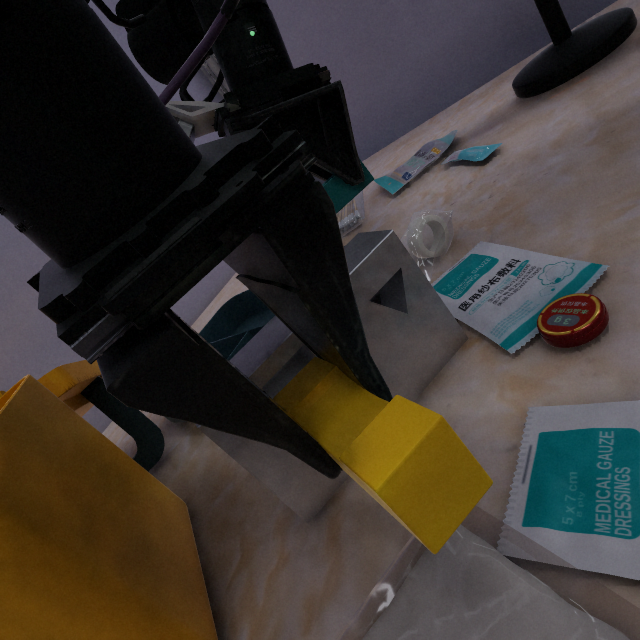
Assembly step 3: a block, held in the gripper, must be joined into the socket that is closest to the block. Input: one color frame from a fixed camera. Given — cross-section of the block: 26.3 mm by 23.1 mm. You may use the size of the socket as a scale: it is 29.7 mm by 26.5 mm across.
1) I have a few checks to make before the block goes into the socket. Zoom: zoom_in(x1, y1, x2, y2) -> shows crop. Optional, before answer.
zoom_in(140, 260, 430, 550)
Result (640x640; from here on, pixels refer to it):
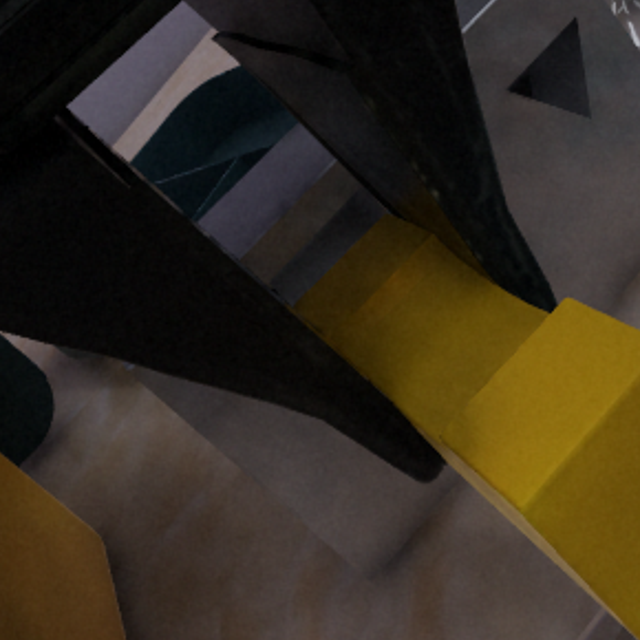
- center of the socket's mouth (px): (363, 282)
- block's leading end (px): (384, 307)
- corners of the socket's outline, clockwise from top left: (363, 184), (450, 281), (363, 377), (268, 282)
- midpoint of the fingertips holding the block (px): (445, 361)
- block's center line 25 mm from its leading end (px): (447, 351)
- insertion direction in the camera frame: [-0.41, -0.13, 0.90]
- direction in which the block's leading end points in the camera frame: [-0.39, -0.11, 0.91]
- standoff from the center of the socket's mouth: 24.0 mm
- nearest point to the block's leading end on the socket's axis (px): (413, 317)
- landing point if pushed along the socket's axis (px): (336, 272)
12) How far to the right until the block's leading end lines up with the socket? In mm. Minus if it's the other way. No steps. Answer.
5.7
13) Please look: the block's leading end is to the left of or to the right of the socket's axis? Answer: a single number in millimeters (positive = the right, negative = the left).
-5.7
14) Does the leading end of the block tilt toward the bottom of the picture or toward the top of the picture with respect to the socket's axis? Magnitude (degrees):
1.4 degrees down
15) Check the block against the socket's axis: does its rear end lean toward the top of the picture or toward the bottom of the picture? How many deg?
1.4 degrees up
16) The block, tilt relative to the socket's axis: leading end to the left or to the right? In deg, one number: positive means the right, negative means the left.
0.9
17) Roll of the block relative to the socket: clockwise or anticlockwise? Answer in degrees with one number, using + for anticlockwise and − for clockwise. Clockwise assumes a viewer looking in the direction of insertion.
-1.6
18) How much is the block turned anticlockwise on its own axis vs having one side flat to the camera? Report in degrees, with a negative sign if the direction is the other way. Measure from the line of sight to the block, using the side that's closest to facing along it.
-11.3
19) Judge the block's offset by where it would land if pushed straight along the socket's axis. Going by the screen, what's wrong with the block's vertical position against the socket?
It's high
